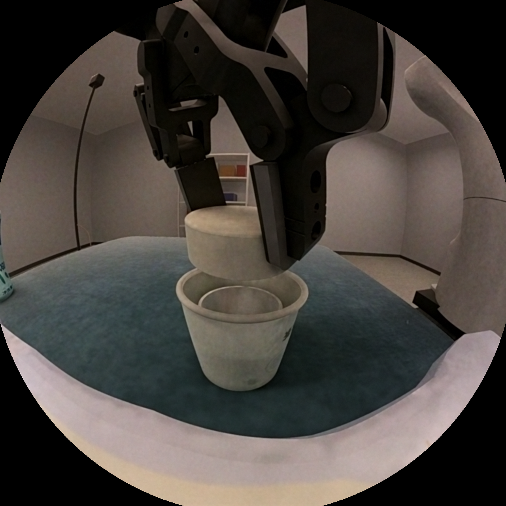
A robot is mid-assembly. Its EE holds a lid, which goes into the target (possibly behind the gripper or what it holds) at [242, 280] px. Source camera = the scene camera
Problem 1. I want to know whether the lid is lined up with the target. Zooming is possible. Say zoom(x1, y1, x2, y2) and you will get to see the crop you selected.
zoom(110, 150, 380, 420)
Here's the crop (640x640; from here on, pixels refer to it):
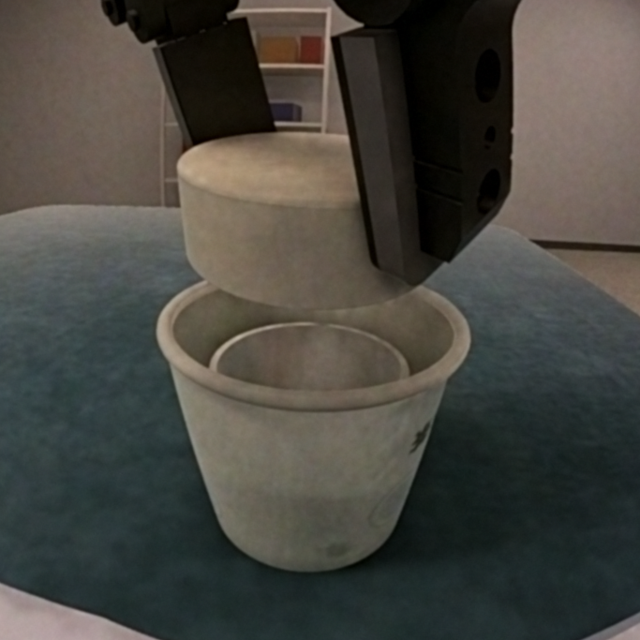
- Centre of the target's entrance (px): (314,310)
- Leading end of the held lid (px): (311,242)
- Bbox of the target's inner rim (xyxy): [169, 267, 455, 390]
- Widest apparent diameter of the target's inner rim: 286 px
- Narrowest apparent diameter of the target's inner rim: 122 px
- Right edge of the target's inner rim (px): (452,311)
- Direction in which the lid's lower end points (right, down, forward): [-0.07, 0.91, 0.41]
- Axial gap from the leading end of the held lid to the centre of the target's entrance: 17.6 mm
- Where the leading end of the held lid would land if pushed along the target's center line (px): (309,317)
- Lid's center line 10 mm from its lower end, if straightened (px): (312,196)
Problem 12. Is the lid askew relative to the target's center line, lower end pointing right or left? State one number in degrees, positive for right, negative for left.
-1
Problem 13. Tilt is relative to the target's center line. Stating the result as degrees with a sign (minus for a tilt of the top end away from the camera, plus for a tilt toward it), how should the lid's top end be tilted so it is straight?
-10°
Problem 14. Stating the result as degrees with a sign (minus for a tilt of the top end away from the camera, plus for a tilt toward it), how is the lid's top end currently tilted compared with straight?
+10°
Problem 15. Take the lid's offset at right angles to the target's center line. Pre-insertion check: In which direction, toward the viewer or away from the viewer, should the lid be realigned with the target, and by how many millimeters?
Away from the viewer, 4.5 mm
